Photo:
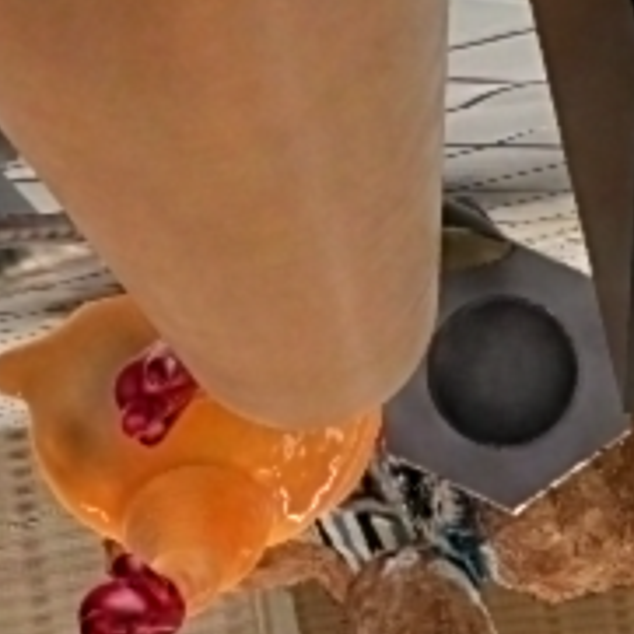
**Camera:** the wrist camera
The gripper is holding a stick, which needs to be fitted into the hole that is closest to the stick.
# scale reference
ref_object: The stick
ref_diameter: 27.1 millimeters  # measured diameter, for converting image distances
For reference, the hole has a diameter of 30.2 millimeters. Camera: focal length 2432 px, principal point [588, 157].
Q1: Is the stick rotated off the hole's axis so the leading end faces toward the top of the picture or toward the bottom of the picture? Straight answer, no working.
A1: down
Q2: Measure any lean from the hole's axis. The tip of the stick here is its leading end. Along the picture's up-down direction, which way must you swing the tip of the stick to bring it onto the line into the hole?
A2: Upward
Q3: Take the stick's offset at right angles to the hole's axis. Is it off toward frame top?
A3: Yes
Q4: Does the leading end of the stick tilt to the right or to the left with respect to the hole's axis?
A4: left
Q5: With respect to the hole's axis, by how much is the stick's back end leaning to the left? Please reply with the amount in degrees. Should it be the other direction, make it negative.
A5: -5
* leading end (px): [304, 298]
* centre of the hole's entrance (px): [501, 370]
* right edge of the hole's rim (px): [577, 370]
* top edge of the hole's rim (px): [502, 294]
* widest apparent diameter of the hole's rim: 153 px
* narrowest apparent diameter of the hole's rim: 150 px
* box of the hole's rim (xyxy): [426, 294, 577, 446]
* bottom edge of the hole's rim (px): [501, 446]
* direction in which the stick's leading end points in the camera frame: [-0.07, 0.21, 0.98]
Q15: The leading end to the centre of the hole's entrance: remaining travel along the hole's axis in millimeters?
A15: Hard to tell when looking along the axis: about 228 to 277 mm. A side view would help.
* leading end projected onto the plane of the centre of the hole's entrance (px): [469, 355]
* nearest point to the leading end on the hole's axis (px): [367, 327]
